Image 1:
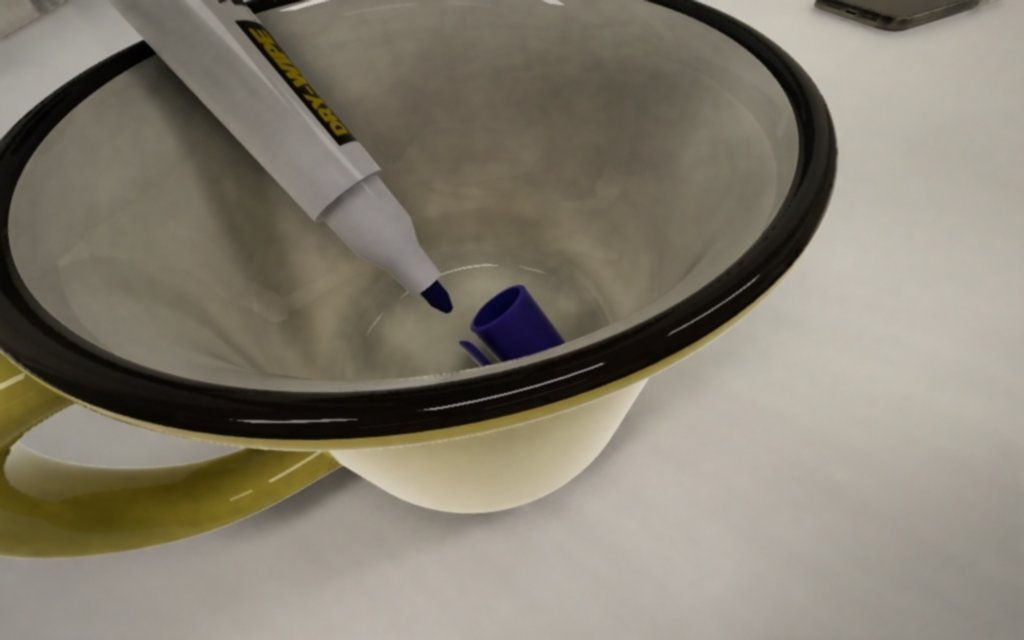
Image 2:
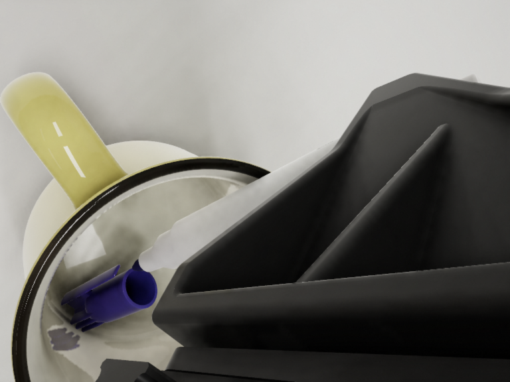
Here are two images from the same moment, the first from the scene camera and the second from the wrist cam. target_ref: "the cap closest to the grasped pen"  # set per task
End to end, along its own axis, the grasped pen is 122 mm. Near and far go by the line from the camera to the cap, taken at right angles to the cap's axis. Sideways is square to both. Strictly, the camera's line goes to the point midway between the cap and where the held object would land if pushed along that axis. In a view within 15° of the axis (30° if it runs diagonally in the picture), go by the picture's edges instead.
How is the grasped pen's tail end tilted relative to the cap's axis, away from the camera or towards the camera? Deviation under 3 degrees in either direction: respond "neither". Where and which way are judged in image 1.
neither

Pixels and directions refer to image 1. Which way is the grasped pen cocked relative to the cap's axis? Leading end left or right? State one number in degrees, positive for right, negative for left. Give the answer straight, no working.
0

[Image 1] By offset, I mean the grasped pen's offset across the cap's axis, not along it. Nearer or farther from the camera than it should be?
nearer
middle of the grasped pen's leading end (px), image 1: (450, 312)
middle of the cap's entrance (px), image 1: (496, 306)
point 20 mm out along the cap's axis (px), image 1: (437, 235)
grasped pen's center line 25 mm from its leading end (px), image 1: (363, 212)
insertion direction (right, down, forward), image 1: [0.59, 0.72, 0.37]
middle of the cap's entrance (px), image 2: (140, 287)
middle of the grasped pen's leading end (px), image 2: (133, 268)
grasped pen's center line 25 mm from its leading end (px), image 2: (181, 245)
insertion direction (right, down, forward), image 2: [-0.75, 0.39, 0.54]
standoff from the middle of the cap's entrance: 6.7 mm
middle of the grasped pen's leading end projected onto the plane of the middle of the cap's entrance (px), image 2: (122, 273)
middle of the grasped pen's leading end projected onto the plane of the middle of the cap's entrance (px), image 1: (470, 334)

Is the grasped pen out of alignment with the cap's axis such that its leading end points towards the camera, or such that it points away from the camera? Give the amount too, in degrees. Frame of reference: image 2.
1 degree towards
